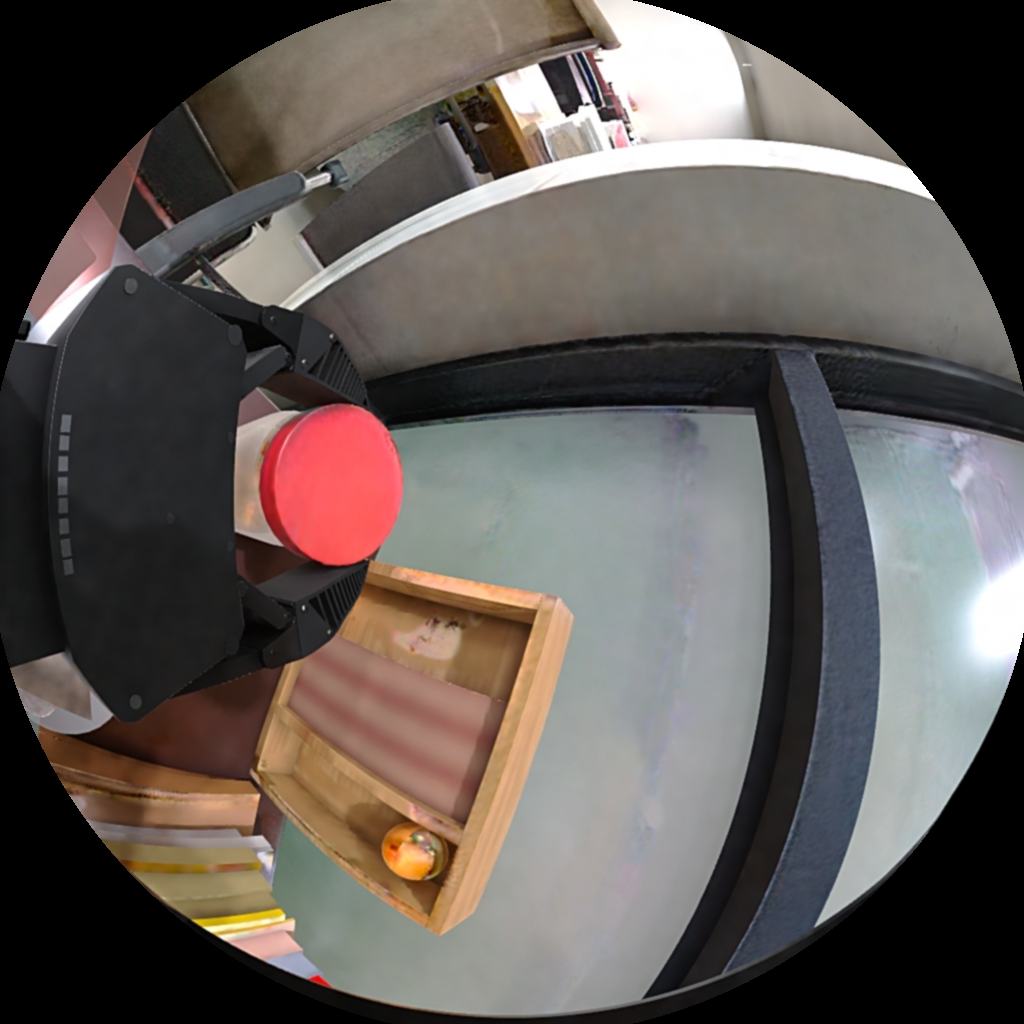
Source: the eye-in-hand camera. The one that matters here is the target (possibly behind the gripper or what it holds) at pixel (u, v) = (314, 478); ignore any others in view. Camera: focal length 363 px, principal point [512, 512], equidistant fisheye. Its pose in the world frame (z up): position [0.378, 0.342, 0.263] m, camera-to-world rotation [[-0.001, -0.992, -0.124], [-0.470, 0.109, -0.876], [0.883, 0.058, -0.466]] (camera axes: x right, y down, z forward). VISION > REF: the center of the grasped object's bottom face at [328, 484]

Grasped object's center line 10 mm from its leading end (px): [340, 484]
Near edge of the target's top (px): [253, 478]
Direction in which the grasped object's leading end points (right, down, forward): [-0.88, -0.06, 0.47]
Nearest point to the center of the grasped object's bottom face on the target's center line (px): [321, 477]
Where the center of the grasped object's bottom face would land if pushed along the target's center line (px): [320, 484]
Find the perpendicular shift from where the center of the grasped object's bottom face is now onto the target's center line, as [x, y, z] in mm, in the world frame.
[3.3, 3.6, 0.0]
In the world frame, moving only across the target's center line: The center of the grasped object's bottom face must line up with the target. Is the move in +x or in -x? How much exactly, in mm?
3.3 mm +x
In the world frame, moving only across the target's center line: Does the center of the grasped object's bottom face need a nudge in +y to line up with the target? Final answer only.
Yes
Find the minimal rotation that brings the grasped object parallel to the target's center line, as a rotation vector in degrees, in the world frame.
[0, 0, 0]
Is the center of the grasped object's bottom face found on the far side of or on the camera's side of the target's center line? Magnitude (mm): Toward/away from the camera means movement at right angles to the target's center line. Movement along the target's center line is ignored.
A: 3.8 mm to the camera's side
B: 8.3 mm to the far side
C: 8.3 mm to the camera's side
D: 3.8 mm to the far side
D
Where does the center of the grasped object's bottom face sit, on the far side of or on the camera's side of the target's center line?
Far side
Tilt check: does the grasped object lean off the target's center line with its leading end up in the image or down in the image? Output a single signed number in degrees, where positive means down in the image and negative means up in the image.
0
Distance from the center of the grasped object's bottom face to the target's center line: 4.9 mm
